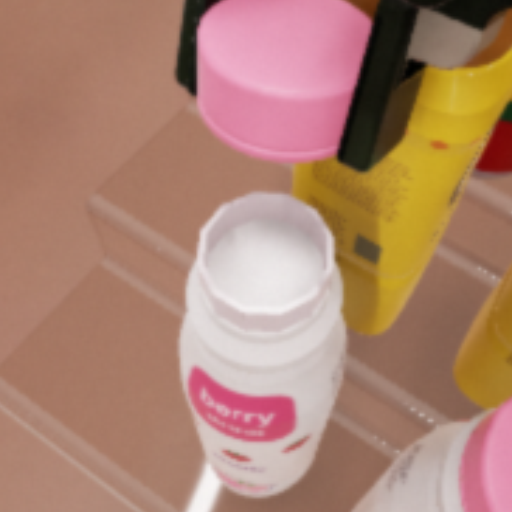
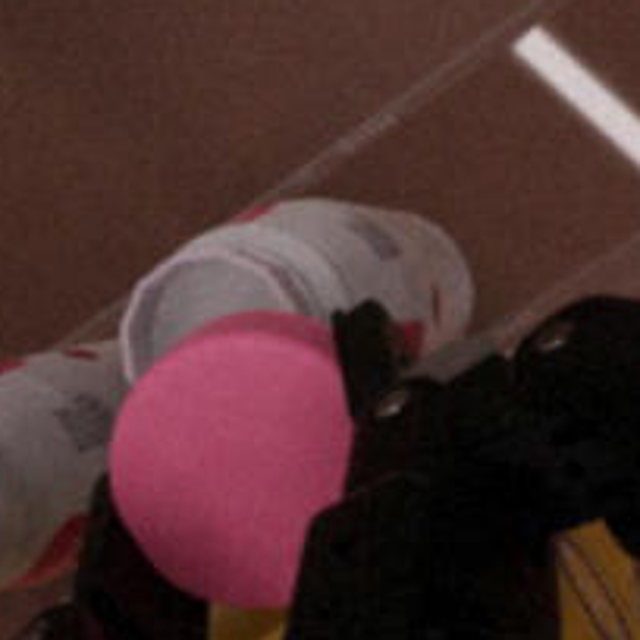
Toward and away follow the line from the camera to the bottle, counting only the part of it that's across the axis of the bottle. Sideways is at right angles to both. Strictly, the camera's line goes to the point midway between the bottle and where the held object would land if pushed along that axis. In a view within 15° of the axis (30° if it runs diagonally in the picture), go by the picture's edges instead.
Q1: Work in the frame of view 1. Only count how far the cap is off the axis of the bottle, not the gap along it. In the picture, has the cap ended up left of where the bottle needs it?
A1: No

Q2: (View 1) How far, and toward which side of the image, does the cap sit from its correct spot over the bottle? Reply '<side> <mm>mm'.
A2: right 3.2mm

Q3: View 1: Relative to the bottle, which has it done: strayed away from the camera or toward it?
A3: away

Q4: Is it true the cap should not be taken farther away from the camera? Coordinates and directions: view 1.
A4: Yes

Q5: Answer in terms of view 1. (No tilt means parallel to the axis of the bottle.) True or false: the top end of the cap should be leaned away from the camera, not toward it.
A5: False

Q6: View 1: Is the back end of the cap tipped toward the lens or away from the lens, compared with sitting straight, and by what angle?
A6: Away from the lens, 9°

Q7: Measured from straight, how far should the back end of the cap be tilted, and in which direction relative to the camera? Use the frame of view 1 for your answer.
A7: 9°, toward the camera
